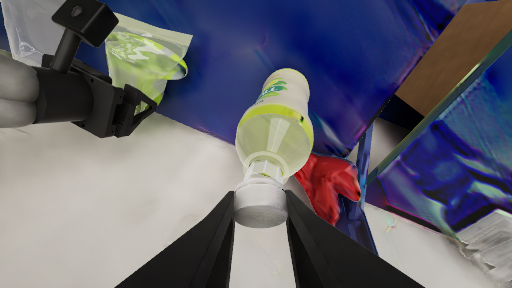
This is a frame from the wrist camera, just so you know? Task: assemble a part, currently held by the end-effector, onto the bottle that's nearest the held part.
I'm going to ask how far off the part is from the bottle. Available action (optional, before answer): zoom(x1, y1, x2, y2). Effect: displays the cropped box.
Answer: zoom(220, 160, 320, 260)
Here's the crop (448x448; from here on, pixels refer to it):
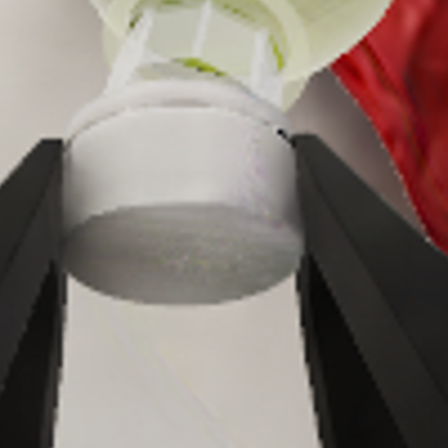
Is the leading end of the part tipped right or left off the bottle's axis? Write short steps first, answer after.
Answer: Leading end at (179, 145)
10 mm back along its center line: (180, 215)
If it were straight, that would be at (165, 203)
The difference has a component of 16.9 px right
At about 8.02 px/mm, that's 16.9 / 8.02 = 2.1 mm
Its back end leans asin(2.1 / 10) = 12° that way, so its leading end points left
So: Left
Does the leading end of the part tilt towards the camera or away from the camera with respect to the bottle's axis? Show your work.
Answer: If it were straight, the part would be seen about 46° from end-on
It's seen about 59° from end-on
Its back end leans 59 - 46 = 13° away from the camera, so its leading end points towards the camera
So: Towards
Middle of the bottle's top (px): (188, 117)
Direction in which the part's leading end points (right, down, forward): [0.00, -0.71, 0.70]
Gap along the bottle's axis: 5.4 mm
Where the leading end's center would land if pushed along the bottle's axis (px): (185, 117)
